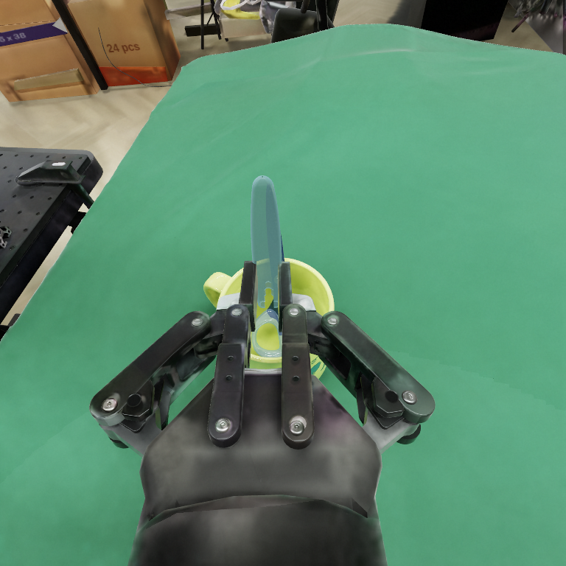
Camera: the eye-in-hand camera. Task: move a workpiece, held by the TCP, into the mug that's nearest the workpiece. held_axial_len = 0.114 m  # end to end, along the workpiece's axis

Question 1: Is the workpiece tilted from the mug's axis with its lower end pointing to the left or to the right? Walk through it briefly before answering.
Lower end at (269, 304)
50 mm back along its center line: (267, 263)
If it were straight, that would be at (258, 264)
The difference has a component of 8.3 px to the right
At about 1.7 px/mm, that's 8.3 / 1.7 = 4.9 mm
Its top leans asin(4.9 / 50) = 6° that way, so its lower end points to the left
Final answer: Left
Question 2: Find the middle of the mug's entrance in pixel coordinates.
(274, 304)
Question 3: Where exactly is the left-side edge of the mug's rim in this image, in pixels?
(220, 318)
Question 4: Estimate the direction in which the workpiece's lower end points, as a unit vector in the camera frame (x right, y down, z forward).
[-0.01, 0.53, 0.85]
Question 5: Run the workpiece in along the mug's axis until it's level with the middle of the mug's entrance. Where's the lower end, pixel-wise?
(269, 305)
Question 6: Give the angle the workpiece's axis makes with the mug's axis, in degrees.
6 degrees
